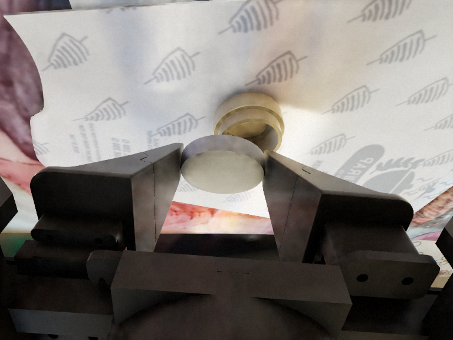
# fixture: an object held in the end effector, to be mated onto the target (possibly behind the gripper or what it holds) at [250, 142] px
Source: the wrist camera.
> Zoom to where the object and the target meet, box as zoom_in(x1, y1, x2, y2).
zoom_in(90, 50, 300, 260)
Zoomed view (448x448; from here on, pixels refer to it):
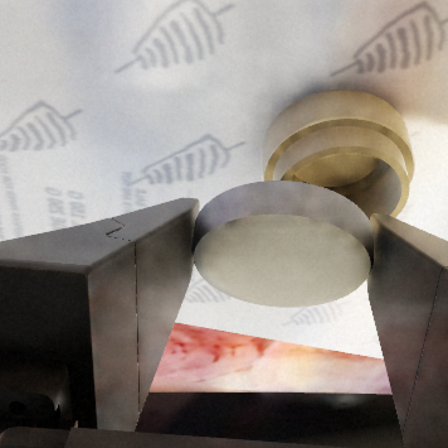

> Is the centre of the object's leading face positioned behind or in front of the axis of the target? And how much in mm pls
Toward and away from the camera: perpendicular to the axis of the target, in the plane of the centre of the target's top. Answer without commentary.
In front, 10.5 mm

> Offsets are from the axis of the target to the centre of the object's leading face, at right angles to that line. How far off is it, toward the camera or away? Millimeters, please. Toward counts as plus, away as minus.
+10.5 mm

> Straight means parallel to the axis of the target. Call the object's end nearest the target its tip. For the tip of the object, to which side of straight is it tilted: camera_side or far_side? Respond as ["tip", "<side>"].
["tip", "camera_side"]

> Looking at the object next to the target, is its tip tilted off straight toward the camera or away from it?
Its tip is tilted off toward the camera.

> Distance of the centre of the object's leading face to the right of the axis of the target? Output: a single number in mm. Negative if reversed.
-14.5

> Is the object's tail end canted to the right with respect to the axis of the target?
No

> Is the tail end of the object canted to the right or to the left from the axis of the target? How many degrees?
Left, 7 deg
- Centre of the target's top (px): (342, 197)
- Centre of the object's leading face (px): (284, 234)
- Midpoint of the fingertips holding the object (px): (291, 221)
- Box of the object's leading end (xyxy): [194, 179, 373, 279]
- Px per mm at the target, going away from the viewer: 2.8
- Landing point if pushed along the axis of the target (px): (278, 174)
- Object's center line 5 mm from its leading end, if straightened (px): (285, 251)
